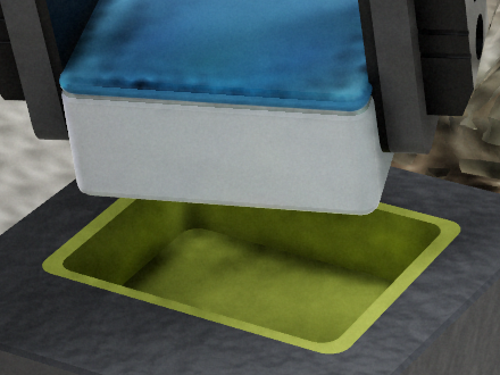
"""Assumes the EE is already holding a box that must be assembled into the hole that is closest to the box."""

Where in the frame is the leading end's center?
(249, 143)
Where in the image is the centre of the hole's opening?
(253, 247)
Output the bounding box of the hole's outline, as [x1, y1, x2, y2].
[49, 159, 454, 346]
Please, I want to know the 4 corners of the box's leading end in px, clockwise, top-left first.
(134, 73), (423, 91), (374, 220), (68, 198)
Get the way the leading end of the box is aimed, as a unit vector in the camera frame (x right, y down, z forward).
[0.08, 0.81, 0.58]
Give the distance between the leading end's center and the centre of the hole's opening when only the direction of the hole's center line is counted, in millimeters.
15.4
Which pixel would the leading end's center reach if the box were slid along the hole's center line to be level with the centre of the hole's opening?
(256, 235)
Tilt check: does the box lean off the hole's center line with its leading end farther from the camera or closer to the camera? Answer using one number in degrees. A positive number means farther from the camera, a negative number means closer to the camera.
5
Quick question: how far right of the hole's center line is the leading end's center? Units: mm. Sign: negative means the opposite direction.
0.6
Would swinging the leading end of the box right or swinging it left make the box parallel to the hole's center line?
left
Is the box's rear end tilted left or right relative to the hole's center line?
left
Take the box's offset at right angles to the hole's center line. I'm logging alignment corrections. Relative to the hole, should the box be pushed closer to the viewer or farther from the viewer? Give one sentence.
It should be pushed closer to the viewer.
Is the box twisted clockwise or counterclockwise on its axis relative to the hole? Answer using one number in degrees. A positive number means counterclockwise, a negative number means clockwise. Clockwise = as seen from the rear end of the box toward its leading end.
17
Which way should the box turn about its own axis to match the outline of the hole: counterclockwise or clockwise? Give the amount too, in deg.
17° clockwise
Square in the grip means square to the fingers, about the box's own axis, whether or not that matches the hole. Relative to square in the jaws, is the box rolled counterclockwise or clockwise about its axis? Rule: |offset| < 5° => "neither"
neither
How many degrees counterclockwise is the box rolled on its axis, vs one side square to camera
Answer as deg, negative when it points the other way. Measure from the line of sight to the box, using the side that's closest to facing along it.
-19
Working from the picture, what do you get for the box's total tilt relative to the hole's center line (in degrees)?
6
